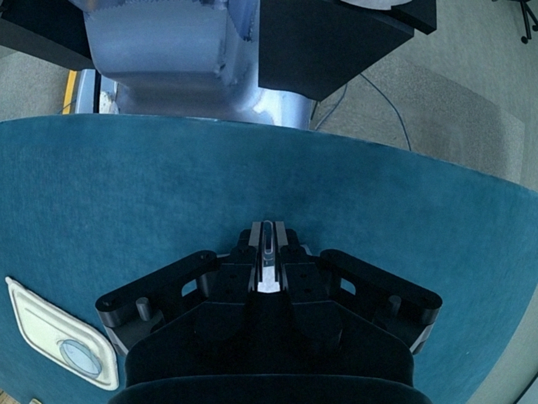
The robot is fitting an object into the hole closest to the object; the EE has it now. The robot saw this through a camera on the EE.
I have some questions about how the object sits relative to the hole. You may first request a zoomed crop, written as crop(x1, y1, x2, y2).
crop(220, 210, 320, 310)
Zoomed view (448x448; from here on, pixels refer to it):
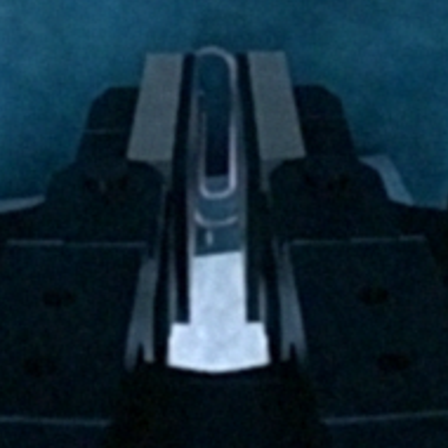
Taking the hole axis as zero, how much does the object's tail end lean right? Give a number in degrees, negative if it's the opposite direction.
5.9
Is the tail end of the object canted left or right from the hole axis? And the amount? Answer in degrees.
Right, 5.9 degrees
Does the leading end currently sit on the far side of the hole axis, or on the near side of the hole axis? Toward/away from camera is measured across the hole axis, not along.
Near side
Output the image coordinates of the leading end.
[217, 228]
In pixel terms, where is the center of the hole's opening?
[168, 242]
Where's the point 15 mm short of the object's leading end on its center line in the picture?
[216, 134]
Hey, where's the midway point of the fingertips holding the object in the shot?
[217, 136]
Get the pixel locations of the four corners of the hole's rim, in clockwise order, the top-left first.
[126, 238], [211, 228], [212, 246], [124, 256]
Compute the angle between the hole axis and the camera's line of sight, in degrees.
64.6 degrees
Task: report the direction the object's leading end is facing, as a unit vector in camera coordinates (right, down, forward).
[0.01, 0.98, 0.18]
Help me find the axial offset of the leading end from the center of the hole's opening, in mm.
2.3 mm
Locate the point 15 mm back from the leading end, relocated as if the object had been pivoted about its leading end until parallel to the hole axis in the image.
[205, 135]
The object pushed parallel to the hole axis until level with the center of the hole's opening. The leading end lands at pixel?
[219, 241]
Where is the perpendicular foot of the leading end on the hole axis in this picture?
[166, 228]
